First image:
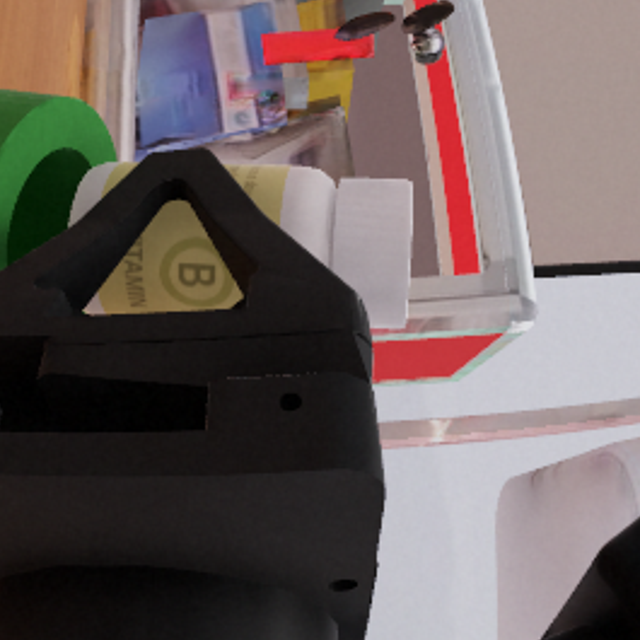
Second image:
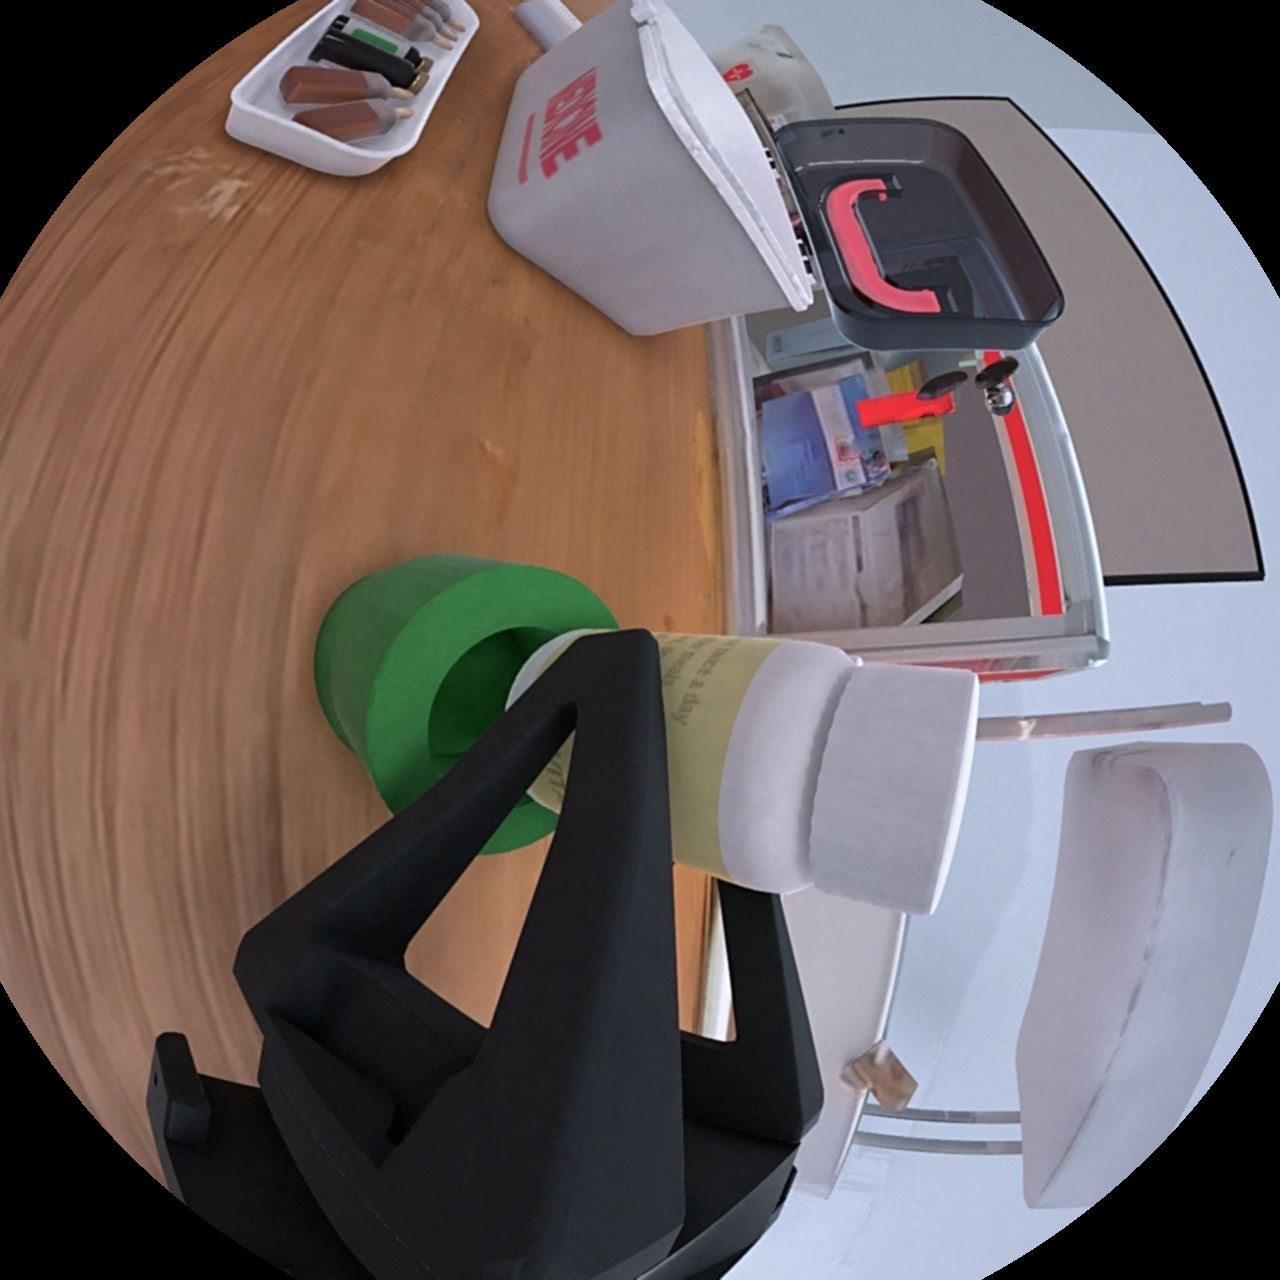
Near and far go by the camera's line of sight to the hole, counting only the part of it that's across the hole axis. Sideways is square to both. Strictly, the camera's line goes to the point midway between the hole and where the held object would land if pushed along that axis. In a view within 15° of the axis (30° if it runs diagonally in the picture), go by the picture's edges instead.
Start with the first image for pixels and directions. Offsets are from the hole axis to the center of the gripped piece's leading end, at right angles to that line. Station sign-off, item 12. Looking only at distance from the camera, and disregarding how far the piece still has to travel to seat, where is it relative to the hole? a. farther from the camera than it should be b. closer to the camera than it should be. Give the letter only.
a

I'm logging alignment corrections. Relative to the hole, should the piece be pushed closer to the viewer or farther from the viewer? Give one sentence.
It should be pushed closer to the viewer.

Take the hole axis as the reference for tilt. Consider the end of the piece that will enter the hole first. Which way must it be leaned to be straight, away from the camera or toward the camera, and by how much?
Away from the camera, 6°

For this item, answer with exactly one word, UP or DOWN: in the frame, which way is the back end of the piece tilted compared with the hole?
UP
